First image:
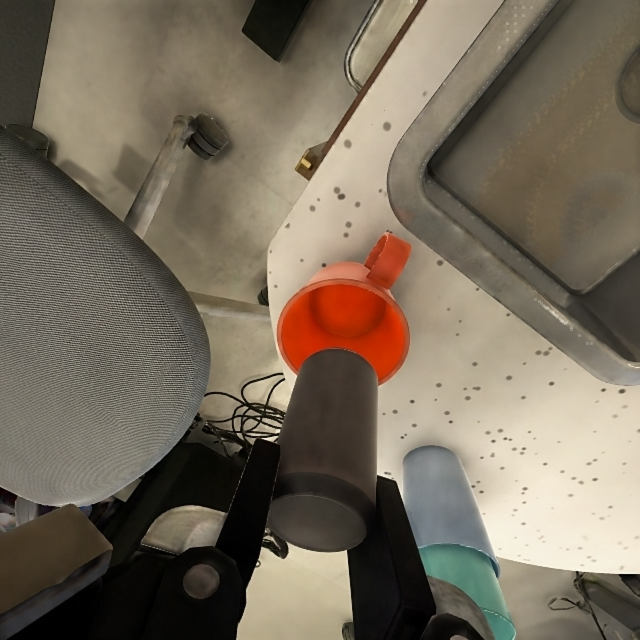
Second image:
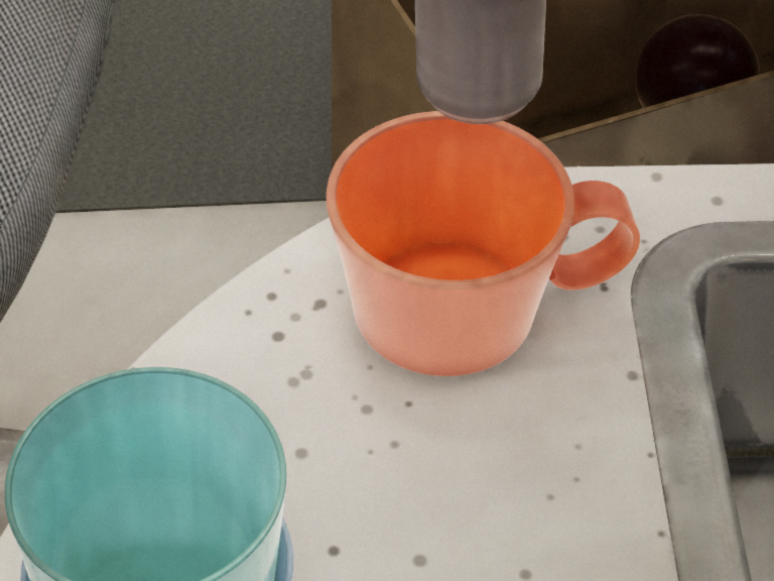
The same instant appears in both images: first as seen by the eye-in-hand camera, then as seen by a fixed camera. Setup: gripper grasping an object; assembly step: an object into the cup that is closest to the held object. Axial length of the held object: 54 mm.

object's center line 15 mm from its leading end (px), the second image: (479, 35)
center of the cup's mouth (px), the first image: (341, 341)
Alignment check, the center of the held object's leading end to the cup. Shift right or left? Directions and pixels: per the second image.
left
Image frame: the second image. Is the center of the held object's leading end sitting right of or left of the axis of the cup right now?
right
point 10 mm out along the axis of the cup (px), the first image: (339, 354)
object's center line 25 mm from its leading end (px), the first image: (330, 428)
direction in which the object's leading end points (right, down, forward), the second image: [0.03, 0.66, 0.75]
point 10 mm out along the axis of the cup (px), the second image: (452, 163)
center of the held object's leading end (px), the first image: (338, 374)
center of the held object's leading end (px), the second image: (479, 87)
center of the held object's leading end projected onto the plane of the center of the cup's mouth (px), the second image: (471, 186)
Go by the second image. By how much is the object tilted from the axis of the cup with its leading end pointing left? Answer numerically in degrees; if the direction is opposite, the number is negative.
-3
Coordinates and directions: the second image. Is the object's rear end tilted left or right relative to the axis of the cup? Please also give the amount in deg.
3° left
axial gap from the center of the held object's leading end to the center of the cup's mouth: 31.0 mm
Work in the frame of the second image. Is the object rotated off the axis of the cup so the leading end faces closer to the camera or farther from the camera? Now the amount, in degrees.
1° farther
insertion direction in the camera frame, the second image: [-0.02, 0.67, 0.75]
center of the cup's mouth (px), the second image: (450, 193)
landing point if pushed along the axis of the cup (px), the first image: (344, 330)
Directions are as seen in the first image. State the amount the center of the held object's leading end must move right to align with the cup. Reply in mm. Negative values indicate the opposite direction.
-0.6
